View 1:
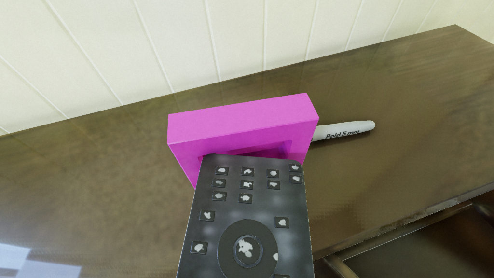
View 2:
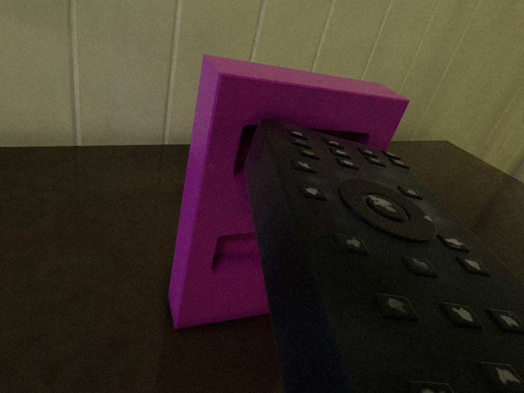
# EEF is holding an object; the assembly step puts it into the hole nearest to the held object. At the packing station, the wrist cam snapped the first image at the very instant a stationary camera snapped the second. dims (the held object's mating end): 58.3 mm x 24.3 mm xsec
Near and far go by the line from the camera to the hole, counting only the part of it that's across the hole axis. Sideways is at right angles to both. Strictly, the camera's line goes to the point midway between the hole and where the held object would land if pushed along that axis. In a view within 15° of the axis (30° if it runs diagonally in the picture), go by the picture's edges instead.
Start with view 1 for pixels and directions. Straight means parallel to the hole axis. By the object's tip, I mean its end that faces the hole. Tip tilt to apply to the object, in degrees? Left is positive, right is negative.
+14°

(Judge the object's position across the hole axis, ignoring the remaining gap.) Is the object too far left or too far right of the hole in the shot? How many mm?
Right, 2.4 mm

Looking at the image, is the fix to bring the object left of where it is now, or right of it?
The fix is to bring it left.

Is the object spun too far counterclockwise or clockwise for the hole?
Clockwise

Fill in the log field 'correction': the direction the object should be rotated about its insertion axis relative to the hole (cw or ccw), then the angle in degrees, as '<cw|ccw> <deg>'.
ccw 5

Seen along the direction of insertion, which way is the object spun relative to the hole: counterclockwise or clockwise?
It's spun clockwise.

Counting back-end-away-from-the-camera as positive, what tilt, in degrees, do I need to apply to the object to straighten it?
2 degrees

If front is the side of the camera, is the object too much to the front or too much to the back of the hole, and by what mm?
Too much to the front, 2.7 mm.

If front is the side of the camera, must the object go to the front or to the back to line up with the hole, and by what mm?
To the back, 2.7 mm.
